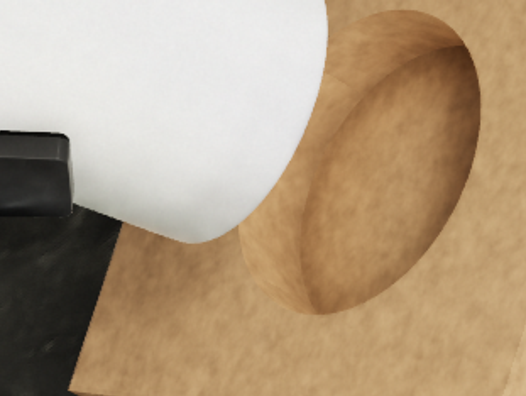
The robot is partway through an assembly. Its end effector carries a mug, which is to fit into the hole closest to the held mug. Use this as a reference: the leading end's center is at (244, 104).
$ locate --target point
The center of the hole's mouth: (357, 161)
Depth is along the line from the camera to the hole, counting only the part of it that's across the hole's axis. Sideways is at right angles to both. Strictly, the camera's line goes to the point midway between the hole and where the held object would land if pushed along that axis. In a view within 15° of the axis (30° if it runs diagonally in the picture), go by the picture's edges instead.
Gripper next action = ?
Tilt the mug's tail end 5 deg up in the image and 12 deg closer to the camera, pivoting on its leading end. Then guide it straight in.
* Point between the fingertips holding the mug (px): (114, 26)
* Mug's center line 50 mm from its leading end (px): (46, 17)
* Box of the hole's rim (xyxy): [238, 9, 480, 314]
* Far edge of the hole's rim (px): (266, 111)
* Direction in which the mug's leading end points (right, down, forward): [0.80, 0.28, 0.52]
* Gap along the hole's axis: 36 mm
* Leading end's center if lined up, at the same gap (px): (245, 98)
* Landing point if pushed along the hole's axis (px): (356, 166)
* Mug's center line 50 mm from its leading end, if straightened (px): (78, 11)
